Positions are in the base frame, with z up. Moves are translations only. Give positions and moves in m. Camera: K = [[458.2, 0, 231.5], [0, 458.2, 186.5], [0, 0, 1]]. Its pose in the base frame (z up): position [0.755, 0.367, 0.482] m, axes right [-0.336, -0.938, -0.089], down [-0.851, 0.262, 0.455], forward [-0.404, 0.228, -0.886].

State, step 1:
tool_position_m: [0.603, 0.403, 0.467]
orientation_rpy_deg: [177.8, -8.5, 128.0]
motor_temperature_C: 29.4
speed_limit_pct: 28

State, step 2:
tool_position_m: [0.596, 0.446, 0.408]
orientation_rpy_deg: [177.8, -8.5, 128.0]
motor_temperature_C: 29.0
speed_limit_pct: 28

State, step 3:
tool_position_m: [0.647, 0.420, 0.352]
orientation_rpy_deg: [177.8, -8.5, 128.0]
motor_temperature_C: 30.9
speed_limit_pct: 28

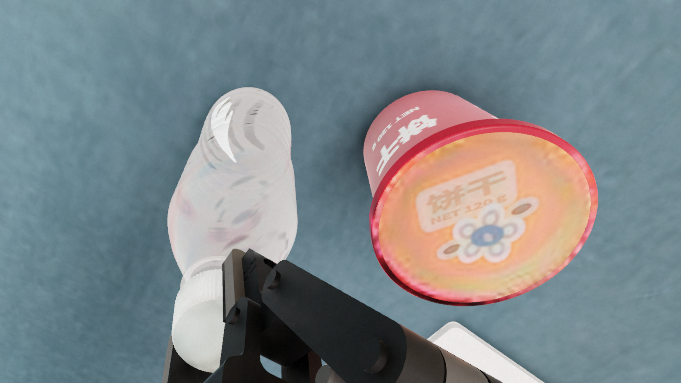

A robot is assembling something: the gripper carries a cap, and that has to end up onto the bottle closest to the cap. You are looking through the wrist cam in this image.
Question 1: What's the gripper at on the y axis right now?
0.420 m
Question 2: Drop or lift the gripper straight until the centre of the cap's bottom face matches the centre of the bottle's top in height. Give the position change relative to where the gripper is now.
[0.000, 0.000, -0.008]
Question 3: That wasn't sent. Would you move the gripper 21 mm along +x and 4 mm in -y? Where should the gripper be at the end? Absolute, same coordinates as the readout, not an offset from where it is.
[0.668, 0.416, 0.352]
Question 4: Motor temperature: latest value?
30.9 C
